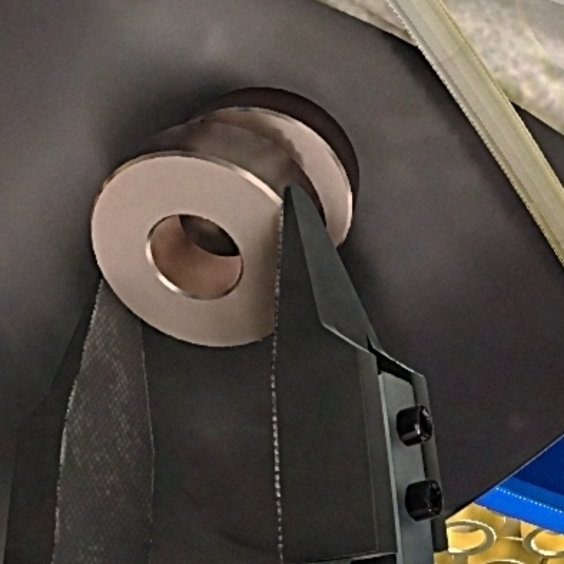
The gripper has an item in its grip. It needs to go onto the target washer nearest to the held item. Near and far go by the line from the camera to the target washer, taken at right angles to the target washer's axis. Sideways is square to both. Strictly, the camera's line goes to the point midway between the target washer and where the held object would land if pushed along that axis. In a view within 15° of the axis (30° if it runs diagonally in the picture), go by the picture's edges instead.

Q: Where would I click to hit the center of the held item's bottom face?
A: (220, 219)

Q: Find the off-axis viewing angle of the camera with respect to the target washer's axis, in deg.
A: 31 degrees

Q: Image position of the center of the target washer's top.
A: (250, 203)

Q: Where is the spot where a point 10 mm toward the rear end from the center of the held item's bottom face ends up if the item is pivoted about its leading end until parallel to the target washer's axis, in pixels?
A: (203, 246)

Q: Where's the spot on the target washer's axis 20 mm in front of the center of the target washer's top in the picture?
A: (220, 254)

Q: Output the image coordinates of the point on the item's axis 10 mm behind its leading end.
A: (200, 247)

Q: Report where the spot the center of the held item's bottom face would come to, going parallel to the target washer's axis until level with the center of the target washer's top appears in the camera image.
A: (235, 195)

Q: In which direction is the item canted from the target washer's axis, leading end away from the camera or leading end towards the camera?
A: towards

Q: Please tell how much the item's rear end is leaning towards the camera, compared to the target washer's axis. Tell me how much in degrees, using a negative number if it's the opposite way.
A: -3

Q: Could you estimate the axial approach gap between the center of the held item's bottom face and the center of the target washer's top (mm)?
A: 10.4 mm

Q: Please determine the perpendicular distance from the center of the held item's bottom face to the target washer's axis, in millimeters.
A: 3.2 mm
